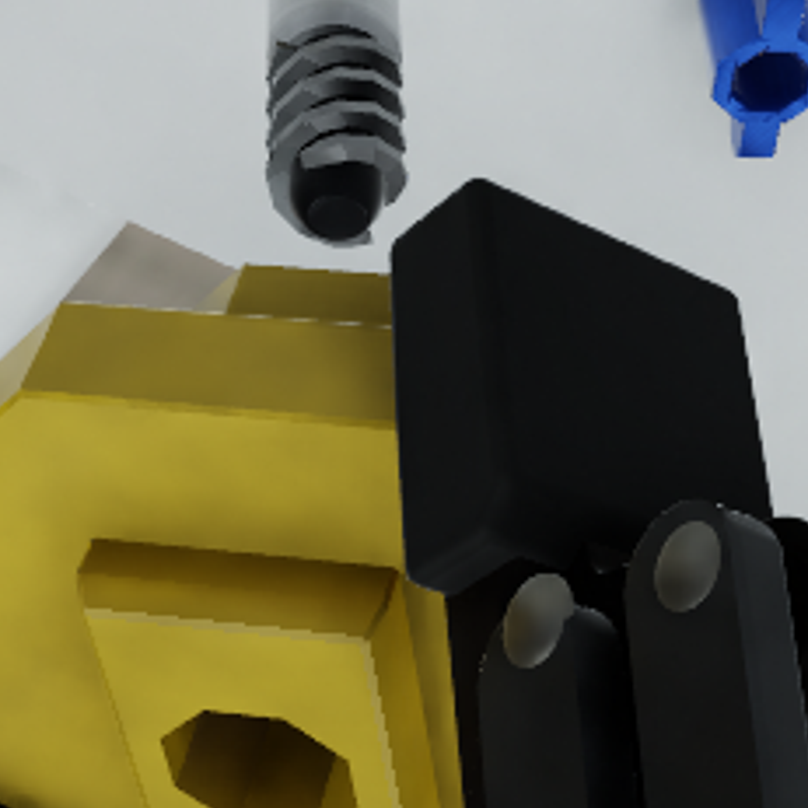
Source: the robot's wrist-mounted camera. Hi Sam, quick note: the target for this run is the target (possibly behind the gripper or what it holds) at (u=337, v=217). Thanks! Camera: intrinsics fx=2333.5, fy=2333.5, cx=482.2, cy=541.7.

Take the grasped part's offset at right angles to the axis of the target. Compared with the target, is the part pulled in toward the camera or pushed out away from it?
Pulled in
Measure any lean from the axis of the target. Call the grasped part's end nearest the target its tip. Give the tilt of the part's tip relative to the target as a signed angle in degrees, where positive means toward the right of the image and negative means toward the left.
+15°
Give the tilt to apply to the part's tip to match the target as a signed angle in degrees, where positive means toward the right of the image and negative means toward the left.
-15°
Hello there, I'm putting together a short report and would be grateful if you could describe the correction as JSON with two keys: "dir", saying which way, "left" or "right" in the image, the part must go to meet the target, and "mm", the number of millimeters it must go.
{"dir": "left", "mm": 1.9}
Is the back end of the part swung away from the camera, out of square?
No
